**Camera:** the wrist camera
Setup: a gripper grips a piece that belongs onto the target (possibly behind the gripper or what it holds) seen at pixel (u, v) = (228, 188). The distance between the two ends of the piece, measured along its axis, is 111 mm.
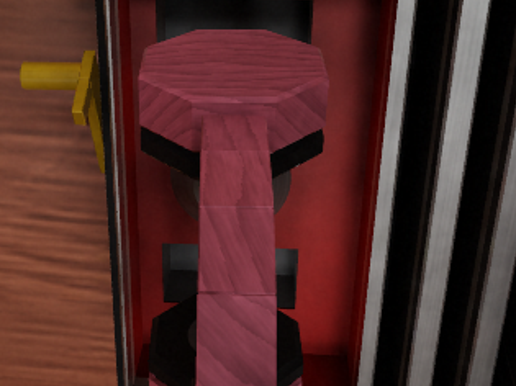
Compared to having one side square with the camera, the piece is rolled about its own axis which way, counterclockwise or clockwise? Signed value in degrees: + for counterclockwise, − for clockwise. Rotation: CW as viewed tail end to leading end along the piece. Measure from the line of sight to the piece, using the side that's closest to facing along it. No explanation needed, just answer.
-2
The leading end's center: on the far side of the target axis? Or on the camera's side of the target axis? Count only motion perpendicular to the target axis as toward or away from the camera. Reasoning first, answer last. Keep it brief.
Leading end at [226, 202], target at [228, 188]
Gap along the axis ≈ 12.3 mm
Pushed straight on, it lands at [229, 183]
Its miss has a component of 4.9 px towards the camera
Scale that way ≈ 2.88 px/mm
Offset = 4.9 / 2.88 = 1.7 mm
Final answer: Camera's side
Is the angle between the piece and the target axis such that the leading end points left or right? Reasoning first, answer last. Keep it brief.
Leading end at [226, 202]
50 mm back along its center line: [229, 310]
If it were straight, that would be at [214, 299]
The difference has a component of 15.4 px right
At about 4.13 px/mm, that's 15.4 / 4.13 = 3.7 mm
Its tail end leans asin(3.7 / 50) = 4° that way, so its leading end points left
Final answer: Left
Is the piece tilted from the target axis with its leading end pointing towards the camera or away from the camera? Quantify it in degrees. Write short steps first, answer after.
If it were straight, the piece would be seen about 28° from end-on
It's seen about 32° from end-on
Its tail end leans 32 - 28 = 4° away from the camera, so its leading end points towards the camera
Final answer: Towards, 4°
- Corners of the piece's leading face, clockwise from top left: [190, 28], [271, 28], [255, 343], [191, 341]
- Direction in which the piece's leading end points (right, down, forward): [0.06, -0.51, 0.86]
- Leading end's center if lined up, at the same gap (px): [226, 207]
